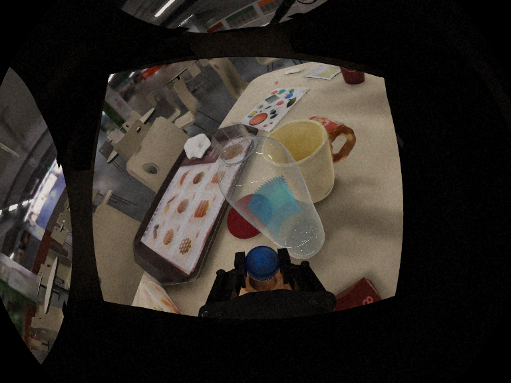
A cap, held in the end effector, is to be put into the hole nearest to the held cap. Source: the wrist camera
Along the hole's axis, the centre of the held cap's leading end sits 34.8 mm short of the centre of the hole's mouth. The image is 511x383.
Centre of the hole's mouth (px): (263, 278)
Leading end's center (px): (262, 266)
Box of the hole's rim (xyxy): [248, 266, 277, 291]
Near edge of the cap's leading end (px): (263, 281)
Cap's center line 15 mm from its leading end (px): (262, 260)
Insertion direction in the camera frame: [0.04, 0.76, 0.65]
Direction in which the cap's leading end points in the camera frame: [0.05, 0.68, 0.74]
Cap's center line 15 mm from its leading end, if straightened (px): (262, 259)
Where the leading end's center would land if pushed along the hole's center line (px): (262, 280)
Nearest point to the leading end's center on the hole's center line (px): (262, 264)
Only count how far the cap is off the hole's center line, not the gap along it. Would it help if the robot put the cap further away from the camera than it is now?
Yes
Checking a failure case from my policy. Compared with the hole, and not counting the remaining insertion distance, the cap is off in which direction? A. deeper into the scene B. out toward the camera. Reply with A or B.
B
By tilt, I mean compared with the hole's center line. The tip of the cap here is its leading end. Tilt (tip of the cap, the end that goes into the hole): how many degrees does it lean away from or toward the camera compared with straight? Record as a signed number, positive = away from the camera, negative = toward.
7°
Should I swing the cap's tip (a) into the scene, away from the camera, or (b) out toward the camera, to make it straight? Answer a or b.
b
